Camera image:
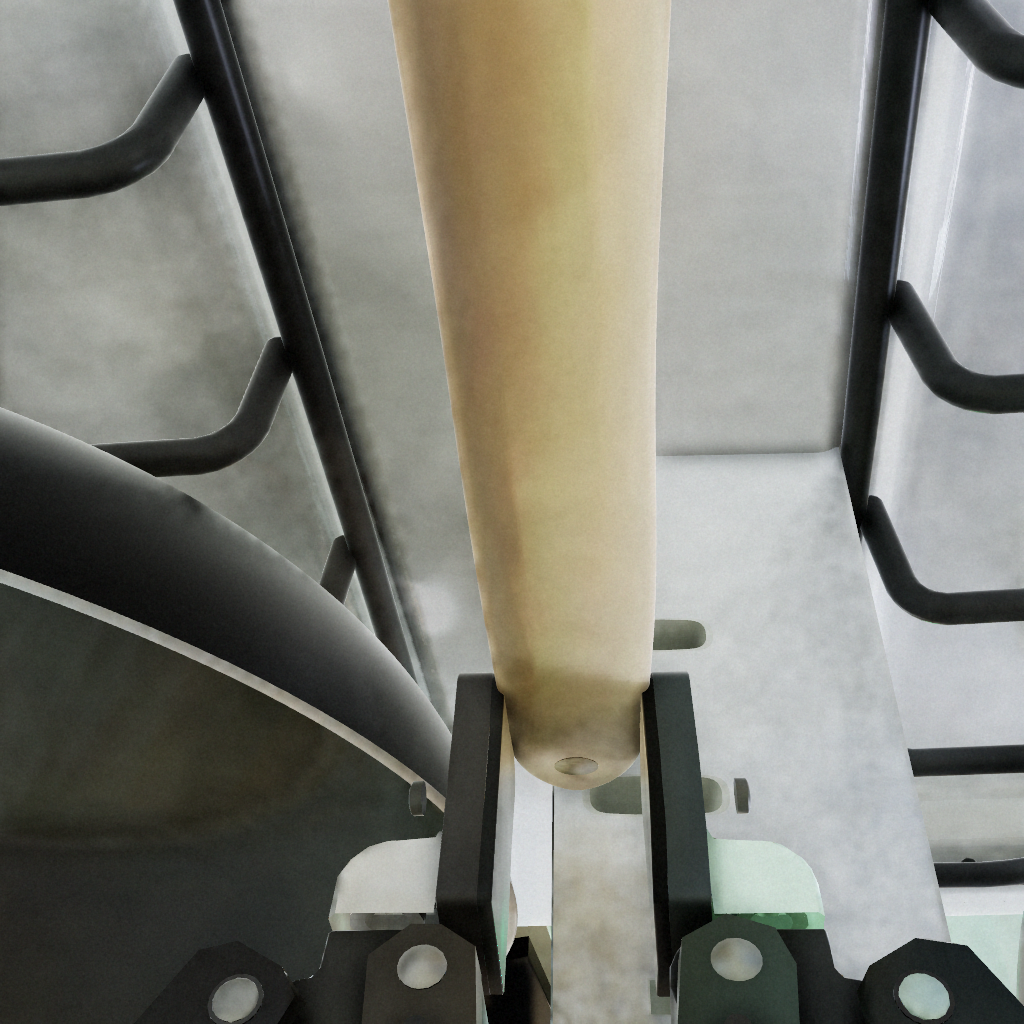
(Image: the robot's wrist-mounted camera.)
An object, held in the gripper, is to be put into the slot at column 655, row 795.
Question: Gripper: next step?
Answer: Tilt the object's rear end 9 degrees away from the camera, pivoting on its leading end. Move the object 1.2 cm right and 0.4 cm away from the camera. Then slide it straight in.

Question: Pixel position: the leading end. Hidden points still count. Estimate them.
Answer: (578, 773)

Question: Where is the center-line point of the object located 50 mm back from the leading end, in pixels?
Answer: (563, 608)

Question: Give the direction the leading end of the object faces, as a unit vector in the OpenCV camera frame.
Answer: [0.08, 0.57, 0.82]

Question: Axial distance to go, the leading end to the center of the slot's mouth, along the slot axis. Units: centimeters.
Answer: 1.2 cm

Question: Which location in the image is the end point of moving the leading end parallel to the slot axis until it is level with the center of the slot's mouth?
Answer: (579, 813)

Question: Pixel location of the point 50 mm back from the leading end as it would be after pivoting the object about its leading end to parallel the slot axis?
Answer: (570, 558)
